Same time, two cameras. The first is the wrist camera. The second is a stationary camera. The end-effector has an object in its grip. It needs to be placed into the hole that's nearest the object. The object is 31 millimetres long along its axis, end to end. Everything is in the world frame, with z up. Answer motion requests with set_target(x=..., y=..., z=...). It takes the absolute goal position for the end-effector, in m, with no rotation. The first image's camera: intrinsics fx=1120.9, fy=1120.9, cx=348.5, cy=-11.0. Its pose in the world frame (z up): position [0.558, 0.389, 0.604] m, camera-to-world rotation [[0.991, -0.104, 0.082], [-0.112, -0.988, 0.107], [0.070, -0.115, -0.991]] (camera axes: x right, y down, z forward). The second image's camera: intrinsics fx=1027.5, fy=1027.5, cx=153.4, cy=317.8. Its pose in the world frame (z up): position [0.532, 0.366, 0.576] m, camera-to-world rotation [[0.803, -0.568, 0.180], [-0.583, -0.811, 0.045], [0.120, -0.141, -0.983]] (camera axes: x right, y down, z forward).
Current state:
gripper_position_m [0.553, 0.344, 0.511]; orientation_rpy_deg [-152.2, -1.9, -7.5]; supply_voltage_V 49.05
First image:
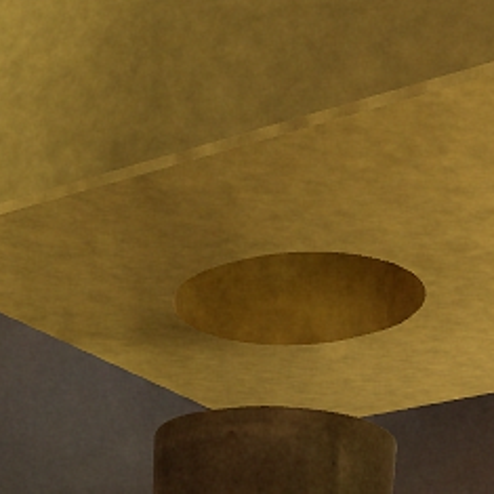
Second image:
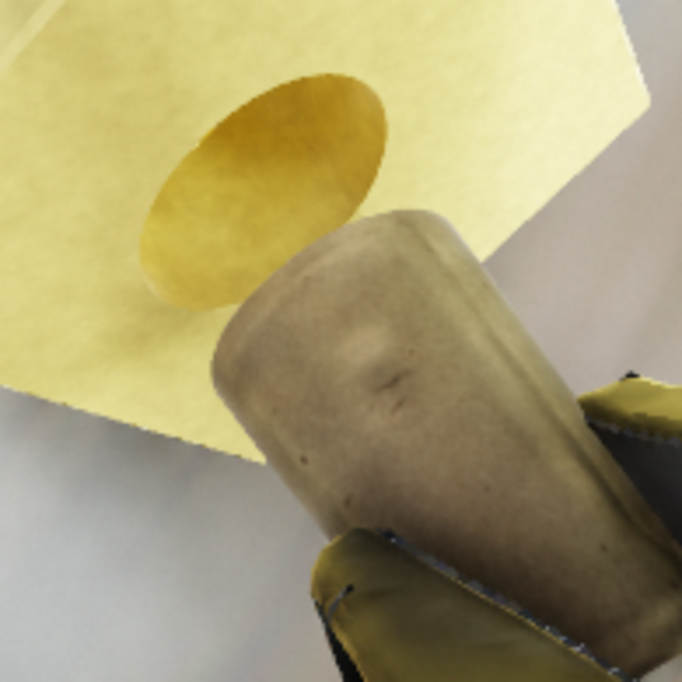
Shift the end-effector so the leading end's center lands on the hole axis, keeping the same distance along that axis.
set_target(x=0.555, y=0.343, z=0.510)
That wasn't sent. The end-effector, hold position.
set_target(x=0.553, y=0.344, z=0.511)
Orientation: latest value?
[-152.2, -1.9, -7.5]
